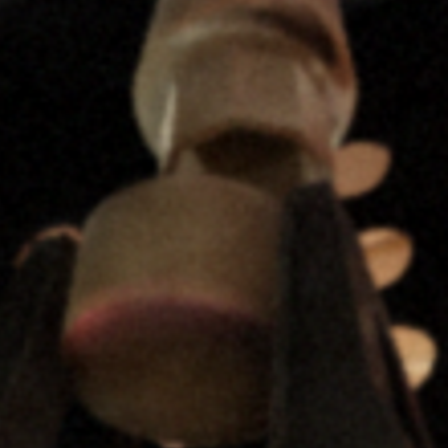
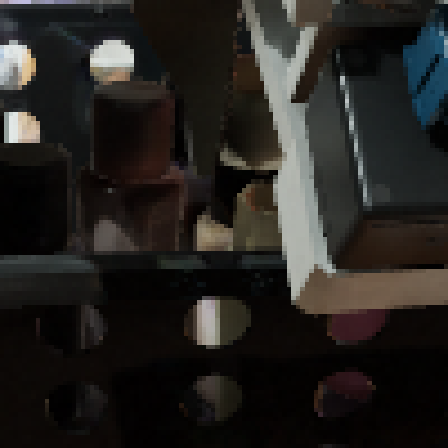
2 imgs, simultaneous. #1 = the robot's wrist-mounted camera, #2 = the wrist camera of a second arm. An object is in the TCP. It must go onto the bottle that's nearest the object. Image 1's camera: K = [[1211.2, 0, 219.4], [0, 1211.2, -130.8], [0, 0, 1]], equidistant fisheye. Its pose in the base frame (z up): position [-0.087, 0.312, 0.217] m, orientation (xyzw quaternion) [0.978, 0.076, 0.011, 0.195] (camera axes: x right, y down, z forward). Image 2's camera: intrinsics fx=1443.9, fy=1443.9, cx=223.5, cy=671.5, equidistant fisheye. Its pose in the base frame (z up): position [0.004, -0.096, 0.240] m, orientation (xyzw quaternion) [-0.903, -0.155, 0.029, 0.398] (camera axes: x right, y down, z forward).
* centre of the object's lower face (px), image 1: [198, 255]
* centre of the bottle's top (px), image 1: [245, 189]
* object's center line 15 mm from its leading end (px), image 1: [186, 350]
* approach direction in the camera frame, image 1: [0.01, -0.38, 0.92]
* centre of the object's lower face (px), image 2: [265, 148]
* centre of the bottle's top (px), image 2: [283, 198]
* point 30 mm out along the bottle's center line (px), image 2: [295, 83]
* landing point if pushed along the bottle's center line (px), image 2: [261, 195]
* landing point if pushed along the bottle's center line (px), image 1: [200, 189]
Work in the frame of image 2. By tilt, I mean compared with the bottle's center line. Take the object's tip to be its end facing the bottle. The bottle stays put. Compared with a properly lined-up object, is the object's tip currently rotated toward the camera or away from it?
The tip is rotated 3° away from the camera.
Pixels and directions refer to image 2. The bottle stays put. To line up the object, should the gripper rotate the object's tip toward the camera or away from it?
Rotate the tip 3° toward the camera.
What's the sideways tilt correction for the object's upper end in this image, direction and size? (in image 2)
Right, 4°
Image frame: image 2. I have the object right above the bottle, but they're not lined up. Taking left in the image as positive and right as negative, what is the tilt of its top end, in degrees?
4°
